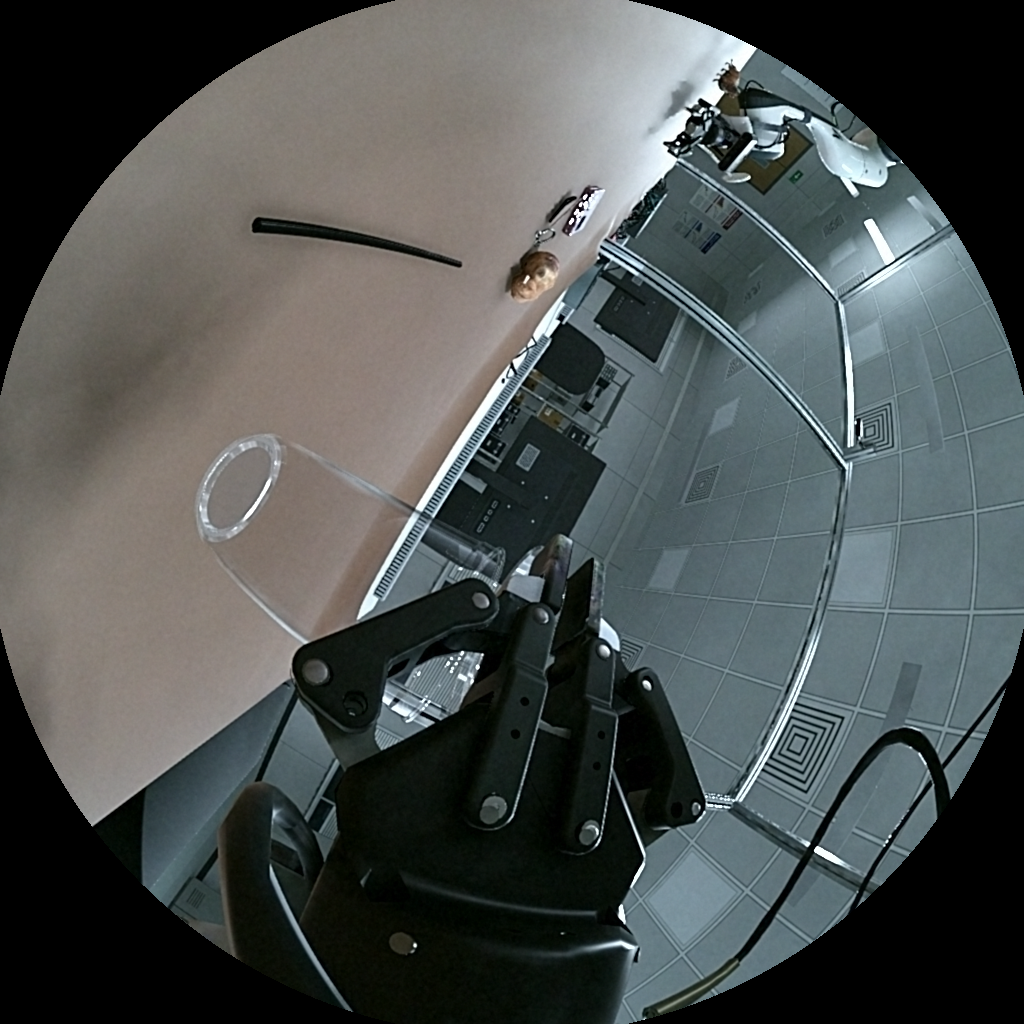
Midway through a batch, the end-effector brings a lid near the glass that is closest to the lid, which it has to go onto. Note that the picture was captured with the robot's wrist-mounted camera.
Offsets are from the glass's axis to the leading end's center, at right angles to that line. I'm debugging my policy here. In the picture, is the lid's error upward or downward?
Upward
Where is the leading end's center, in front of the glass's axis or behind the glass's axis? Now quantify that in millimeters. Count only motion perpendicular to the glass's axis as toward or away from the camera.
Can't tell exactly from this view: somewhere between 13.0 mm in front and 3.0 mm behind. A closer look or another angle would help.
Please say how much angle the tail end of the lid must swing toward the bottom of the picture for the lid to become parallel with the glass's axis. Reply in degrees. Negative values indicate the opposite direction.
2
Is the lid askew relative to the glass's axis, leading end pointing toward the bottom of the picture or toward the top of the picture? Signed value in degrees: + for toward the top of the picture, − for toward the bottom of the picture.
-2
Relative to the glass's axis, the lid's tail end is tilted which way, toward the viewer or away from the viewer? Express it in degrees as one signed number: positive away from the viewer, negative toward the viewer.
-1
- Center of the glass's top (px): [453, 634]
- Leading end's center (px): [491, 632]
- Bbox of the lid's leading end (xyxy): [445, 545, 545, 724]
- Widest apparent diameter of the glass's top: 199 px
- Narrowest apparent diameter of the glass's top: 28 px
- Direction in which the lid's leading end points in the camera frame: [-0.86, -0.50, -0.09]
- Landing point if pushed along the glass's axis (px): [463, 616]
